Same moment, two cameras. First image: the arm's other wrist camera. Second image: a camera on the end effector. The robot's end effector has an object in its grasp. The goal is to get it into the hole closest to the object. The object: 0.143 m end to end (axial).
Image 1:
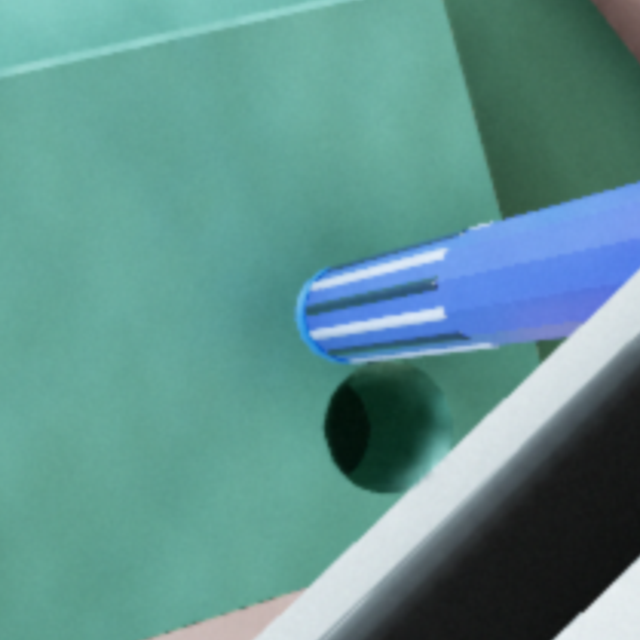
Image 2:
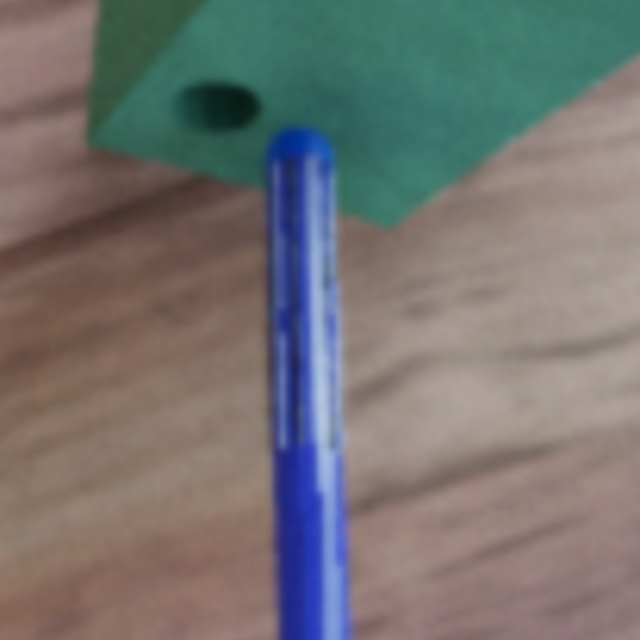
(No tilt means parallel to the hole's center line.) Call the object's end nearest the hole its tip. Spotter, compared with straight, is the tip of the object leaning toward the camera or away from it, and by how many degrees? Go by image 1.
Away from the camera, 3°
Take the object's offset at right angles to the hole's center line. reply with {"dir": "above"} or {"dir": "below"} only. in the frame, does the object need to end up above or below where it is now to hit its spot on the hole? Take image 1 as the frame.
{"dir": "below"}
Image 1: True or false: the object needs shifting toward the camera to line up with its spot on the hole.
False
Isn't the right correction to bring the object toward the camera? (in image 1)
No
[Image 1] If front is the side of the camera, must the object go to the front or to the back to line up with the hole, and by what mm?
To the back, 3.4 mm.
